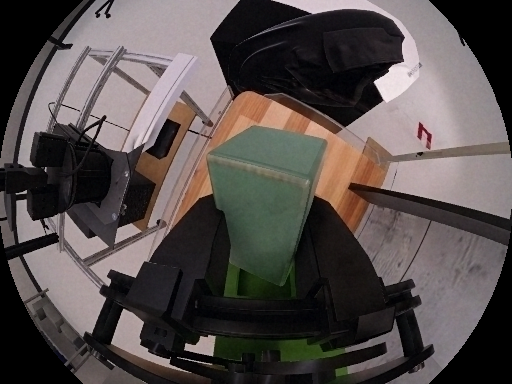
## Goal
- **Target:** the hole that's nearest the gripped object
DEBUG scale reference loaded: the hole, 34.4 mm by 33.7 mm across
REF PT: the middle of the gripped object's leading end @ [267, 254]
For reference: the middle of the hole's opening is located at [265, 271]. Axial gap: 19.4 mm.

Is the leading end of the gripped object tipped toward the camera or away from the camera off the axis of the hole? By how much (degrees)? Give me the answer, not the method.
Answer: away, 3 degrees

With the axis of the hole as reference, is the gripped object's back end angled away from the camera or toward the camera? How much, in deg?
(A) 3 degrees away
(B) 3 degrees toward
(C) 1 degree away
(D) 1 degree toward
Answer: B

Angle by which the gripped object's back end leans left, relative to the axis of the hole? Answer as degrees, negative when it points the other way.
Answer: 1

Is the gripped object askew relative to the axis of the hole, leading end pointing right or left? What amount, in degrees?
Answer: right, 1 degree

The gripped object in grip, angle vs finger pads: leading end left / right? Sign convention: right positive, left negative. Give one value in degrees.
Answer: 0

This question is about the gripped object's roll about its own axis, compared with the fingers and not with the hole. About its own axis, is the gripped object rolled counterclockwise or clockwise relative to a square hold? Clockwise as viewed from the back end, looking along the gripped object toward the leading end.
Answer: clockwise

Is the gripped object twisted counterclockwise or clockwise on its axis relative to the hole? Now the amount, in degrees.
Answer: clockwise, 25 degrees

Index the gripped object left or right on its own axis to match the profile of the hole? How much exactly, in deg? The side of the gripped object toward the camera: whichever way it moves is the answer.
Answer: right, 25 degrees

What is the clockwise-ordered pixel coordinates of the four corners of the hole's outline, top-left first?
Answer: [240, 248], [291, 250], [295, 296], [234, 295]

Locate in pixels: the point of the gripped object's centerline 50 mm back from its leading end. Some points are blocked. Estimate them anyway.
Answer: [272, 174]

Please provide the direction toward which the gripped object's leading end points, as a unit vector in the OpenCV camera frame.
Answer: [0.01, 0.78, 0.63]

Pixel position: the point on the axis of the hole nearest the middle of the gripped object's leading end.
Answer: [267, 254]

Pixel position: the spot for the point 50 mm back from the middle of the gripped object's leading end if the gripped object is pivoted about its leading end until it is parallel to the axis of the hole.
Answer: [275, 171]

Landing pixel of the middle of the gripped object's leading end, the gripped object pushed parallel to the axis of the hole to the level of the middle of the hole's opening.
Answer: [265, 271]
